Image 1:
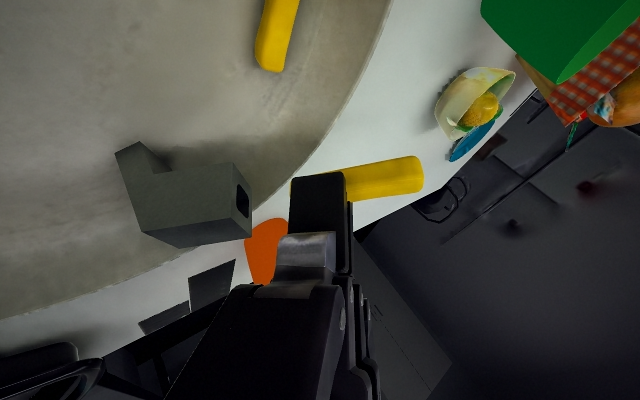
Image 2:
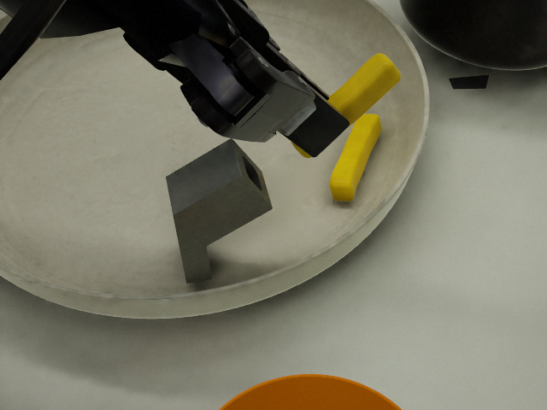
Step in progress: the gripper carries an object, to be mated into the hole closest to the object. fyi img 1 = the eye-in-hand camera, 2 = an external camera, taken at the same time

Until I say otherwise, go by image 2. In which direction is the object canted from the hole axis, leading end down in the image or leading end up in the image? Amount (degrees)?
Down, 11°
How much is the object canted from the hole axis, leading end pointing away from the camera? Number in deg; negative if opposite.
-4
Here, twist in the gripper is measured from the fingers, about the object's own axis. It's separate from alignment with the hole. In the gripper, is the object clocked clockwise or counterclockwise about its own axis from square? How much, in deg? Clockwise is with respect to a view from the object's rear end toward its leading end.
Clockwise, 1°
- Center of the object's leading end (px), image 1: x=292, y=195
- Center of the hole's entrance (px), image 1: x=243, y=201
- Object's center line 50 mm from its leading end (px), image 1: x=411, y=174
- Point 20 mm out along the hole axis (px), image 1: x=287, y=194
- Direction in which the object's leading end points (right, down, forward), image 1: [-0.96, 0.15, 0.24]
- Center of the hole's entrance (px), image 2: x=252, y=173
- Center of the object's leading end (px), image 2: x=295, y=148
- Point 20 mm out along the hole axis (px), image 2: x=291, y=150
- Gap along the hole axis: 22 mm
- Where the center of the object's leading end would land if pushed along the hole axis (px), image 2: x=251, y=173
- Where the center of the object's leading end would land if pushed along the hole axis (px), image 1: x=243, y=203
